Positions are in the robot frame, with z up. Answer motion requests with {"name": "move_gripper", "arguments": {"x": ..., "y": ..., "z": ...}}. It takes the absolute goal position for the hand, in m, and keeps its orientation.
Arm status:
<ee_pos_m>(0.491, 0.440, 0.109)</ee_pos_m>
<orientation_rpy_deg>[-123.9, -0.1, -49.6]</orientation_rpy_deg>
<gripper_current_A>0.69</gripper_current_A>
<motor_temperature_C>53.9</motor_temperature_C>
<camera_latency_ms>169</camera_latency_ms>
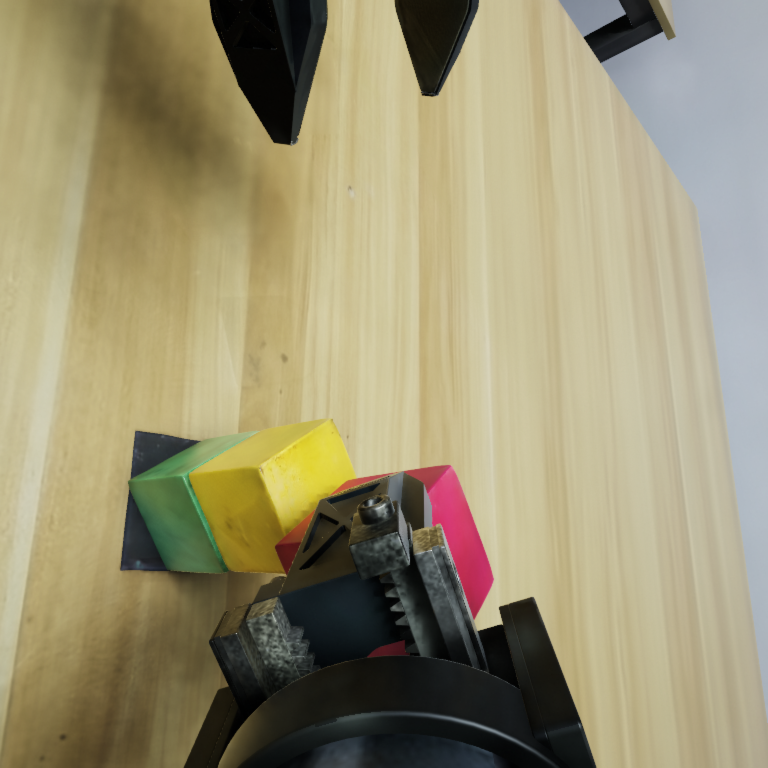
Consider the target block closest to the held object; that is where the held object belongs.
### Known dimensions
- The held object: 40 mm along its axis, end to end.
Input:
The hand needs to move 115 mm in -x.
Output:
{"name": "move_gripper", "arguments": {"x": 0.376, "y": 0.440, "z": 0.109}}
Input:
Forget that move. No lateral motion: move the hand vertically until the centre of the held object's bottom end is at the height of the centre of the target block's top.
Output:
{"name": "move_gripper", "arguments": {"x": 0.491, "y": 0.440, "z": 0.096}}
